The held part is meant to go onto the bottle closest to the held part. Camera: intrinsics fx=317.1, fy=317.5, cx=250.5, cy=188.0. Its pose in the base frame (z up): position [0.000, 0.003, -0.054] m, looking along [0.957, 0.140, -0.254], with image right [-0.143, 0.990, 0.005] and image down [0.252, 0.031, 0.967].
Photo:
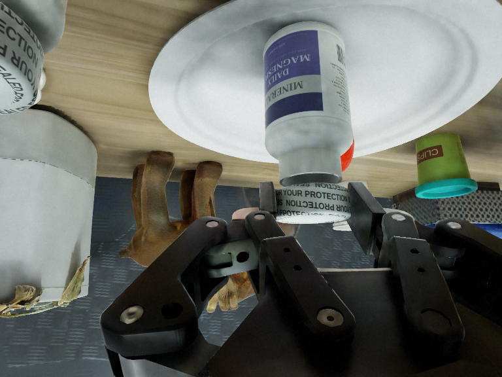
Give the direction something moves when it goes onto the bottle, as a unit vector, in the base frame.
[0.00, 0.00, -1.00]
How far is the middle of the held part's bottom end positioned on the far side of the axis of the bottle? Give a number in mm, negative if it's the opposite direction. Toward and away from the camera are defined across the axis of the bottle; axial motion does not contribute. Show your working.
Leading end at [310, 190], bottle at [310, 181]
Gap along the axis ≈ 3.5 mm
Pushed straight on, it lands at [309, 184]
Its miss has a component of 2.8 px away from the camera
Scale that way ≈ 0.5 px/mm
Offset = 2.8 / 0.5 = 5.6 mm
=> 5.6
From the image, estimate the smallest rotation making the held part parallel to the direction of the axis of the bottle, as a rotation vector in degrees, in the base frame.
[1, -1, 0]
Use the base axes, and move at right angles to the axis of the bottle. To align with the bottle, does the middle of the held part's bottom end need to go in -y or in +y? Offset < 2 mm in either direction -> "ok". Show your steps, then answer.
Move right ≈ 0.5 mm, along [-0.33, 0.94, 0.00]
Move away from the camera ≈ -5.6 mm, along [0.94, 0.33, 0.00]
y: 0.5 × 0.94 + -5.6 × 0.33 = -1.4 mm
=> ok
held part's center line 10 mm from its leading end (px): [311, 209]
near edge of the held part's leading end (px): [309, 182]
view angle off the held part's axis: 78°
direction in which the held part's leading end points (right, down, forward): [-0.01, -0.97, 0.23]
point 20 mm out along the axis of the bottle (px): [312, 220]
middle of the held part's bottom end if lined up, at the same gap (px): [310, 188]
